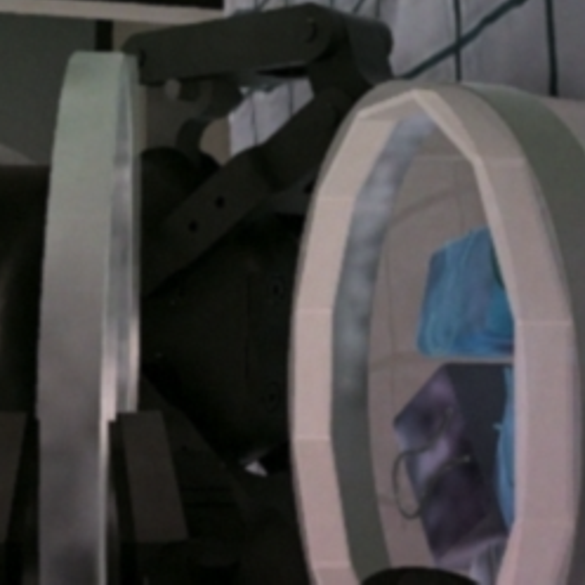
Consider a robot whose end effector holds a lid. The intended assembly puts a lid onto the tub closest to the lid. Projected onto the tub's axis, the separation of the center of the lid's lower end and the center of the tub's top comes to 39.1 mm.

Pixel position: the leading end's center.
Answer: [129, 378]

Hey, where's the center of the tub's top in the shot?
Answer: [381, 386]

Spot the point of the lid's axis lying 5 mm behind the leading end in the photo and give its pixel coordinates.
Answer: [98, 377]

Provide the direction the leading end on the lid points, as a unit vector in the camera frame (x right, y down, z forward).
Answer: [1.00, 0.02, -0.03]

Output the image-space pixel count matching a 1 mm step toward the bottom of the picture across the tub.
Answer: 6.4

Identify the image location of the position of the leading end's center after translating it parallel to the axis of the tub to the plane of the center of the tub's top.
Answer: [365, 383]

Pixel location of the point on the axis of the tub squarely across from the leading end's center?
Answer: [137, 381]

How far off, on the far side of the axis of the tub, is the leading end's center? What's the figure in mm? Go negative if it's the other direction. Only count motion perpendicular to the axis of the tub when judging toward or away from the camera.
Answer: 7.2

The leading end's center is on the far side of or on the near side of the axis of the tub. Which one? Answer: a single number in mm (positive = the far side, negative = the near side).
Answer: 7.2

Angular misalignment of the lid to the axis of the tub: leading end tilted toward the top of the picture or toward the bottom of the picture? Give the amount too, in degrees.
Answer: 0°

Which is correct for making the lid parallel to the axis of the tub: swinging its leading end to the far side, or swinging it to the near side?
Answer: Far side

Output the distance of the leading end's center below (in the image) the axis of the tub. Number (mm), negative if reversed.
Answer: -0.5
